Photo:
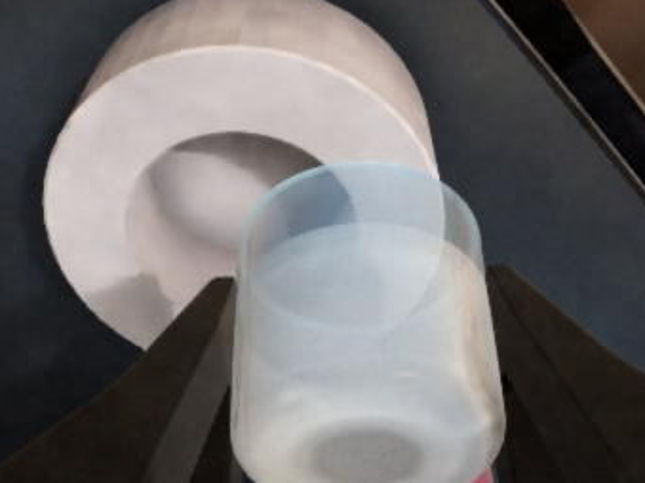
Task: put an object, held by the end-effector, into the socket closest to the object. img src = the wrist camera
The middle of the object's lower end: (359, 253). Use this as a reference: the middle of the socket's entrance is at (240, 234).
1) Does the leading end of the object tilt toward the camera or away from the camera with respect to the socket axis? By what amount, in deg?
Toward, 7 degrees
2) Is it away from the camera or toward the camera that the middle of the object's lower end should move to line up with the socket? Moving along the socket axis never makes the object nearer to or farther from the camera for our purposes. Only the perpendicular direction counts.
Away
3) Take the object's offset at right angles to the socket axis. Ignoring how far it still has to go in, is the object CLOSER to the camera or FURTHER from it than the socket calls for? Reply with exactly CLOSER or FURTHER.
CLOSER
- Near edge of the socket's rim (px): (242, 131)
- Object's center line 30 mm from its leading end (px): (368, 424)
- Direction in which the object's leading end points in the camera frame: [-0.01, -0.56, 0.83]
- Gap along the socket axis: 14.0 mm
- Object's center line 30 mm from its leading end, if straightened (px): (365, 404)
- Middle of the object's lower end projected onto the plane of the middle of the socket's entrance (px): (356, 200)
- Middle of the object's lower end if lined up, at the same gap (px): (232, 288)
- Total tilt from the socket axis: 8 degrees
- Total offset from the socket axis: 20.1 mm
